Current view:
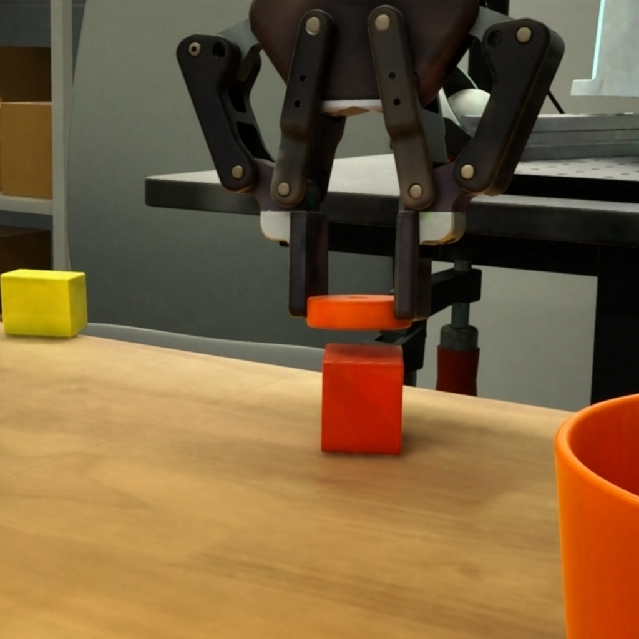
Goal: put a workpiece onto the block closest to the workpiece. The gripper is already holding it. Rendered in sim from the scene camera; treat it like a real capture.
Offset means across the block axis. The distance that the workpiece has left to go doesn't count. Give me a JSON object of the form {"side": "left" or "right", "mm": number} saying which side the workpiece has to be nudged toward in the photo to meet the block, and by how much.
{"side": "right", "mm": 1.9}
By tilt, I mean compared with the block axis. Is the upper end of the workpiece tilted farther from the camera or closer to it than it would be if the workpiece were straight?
farther
